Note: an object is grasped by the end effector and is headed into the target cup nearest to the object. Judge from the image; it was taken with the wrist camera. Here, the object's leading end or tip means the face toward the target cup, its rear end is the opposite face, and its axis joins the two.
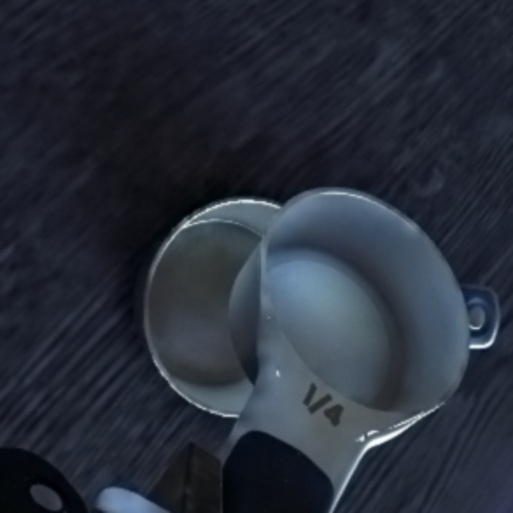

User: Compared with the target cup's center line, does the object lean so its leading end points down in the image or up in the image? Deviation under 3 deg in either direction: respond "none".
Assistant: Down

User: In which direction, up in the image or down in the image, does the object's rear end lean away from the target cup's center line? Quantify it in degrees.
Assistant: 28 deg up

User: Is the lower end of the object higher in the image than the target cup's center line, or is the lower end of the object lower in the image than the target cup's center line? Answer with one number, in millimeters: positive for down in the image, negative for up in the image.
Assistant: 4.4

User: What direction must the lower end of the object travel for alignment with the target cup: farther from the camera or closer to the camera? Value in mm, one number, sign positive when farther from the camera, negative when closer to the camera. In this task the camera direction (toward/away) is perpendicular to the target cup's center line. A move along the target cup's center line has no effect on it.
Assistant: -8.8
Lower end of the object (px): [321, 335]
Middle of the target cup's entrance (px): [251, 308]
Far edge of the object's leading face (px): [402, 346]
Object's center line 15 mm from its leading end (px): [352, 312]
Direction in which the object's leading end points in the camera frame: [-0.49, 0.41, 0.77]
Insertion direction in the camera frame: [-0.48, -0.06, 0.88]
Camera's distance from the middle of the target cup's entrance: 19.2 cm
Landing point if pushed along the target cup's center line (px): [274, 326]
